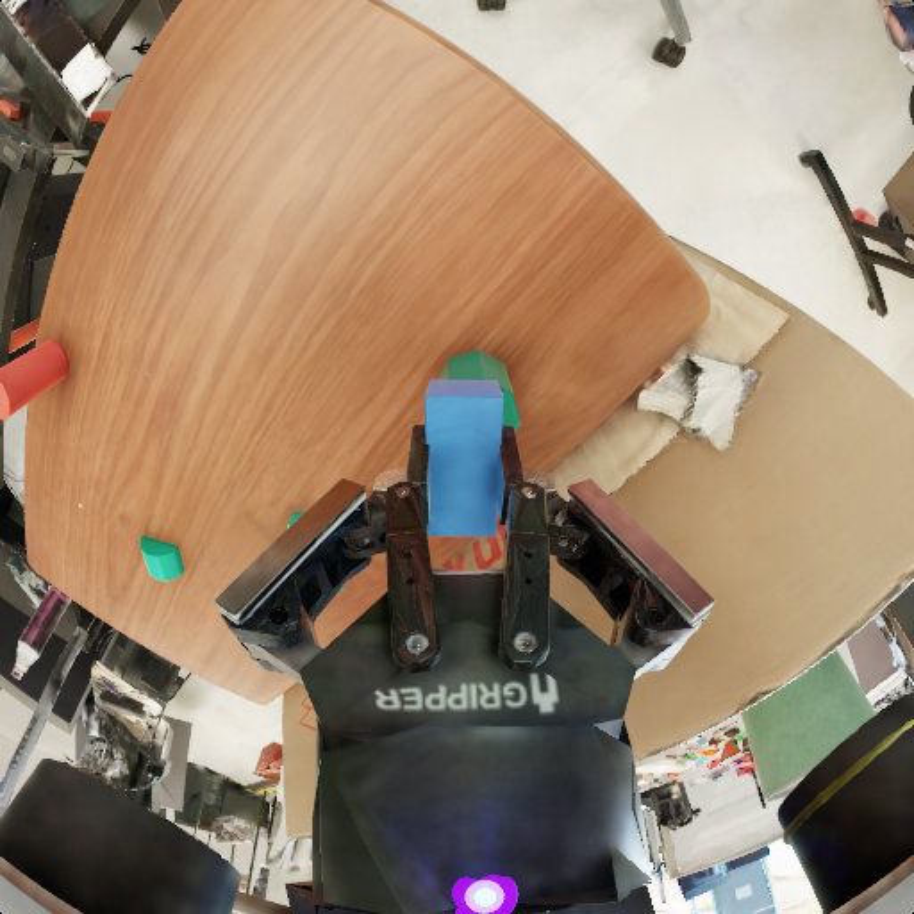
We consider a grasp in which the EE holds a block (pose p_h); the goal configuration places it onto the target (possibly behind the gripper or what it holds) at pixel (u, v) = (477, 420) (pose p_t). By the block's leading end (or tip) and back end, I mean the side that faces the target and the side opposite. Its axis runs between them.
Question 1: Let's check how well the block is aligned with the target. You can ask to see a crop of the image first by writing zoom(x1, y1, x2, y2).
zoom(330, 360, 520, 550)
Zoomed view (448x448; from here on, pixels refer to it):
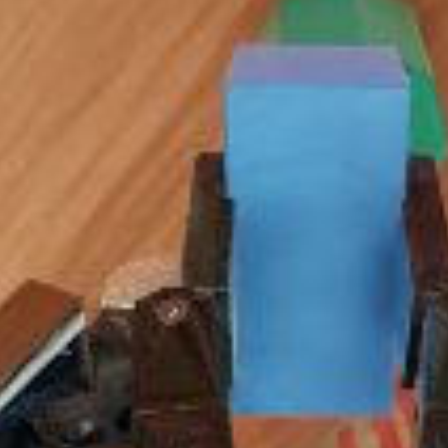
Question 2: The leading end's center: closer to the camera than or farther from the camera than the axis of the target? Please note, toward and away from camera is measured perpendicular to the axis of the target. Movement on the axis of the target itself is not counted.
Farther
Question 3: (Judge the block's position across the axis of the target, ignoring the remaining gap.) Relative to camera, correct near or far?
Near
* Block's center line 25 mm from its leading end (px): (314, 251)
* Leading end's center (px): (312, 199)
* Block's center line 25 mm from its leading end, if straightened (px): (315, 275)
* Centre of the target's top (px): (348, 141)
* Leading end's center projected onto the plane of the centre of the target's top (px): (311, 182)
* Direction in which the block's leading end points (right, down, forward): [-0.01, -0.37, 0.93]
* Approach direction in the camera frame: [-0.01, -0.53, 0.85]
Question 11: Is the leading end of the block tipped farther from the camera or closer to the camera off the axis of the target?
Farther
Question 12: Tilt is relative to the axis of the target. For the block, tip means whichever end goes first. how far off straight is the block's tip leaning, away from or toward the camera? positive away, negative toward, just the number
+10°
